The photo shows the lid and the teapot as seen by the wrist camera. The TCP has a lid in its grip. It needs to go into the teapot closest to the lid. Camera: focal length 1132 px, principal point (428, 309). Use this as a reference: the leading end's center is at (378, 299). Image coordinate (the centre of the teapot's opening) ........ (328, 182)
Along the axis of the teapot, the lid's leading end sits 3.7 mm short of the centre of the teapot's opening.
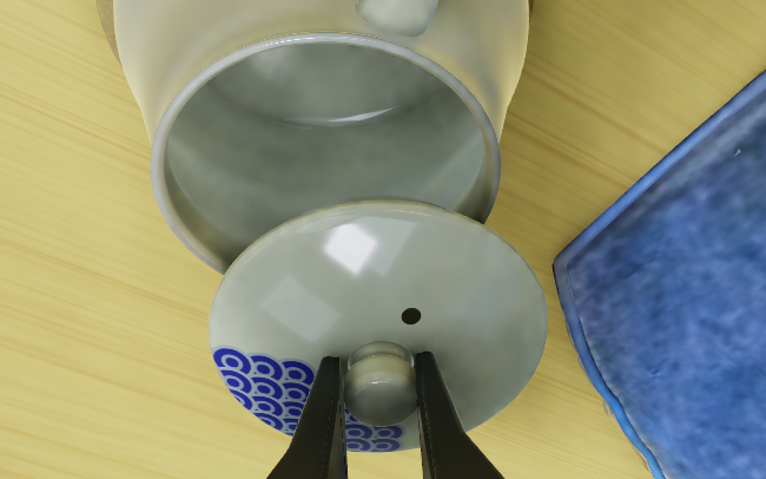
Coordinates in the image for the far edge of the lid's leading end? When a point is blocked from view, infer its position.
(380, 392)
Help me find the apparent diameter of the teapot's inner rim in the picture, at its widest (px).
328 px
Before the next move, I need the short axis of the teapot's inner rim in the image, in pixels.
247 px
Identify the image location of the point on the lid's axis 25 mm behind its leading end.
(382, 392)
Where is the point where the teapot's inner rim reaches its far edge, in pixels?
(335, 294)
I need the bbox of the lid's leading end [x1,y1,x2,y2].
[245, 192, 509, 391]
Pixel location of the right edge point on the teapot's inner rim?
(490, 177)
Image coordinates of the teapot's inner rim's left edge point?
(162, 188)
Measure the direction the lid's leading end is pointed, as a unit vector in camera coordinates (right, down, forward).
[-0.06, -0.66, 0.75]
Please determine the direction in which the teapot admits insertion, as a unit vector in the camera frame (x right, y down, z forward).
[-0.07, -0.74, 0.67]
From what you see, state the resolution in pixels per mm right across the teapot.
5.6
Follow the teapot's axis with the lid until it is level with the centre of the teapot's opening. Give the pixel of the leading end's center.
(377, 286)
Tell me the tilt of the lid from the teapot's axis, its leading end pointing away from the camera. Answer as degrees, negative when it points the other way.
5.9
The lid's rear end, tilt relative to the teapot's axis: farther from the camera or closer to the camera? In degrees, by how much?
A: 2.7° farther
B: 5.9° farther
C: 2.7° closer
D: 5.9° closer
D
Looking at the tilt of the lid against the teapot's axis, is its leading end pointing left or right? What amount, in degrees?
right, 0.8°
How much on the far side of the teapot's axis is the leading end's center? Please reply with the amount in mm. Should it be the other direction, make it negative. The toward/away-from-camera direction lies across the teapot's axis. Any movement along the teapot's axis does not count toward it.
27.2
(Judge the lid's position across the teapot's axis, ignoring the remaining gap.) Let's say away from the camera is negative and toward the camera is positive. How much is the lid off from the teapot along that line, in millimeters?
-27.2 mm
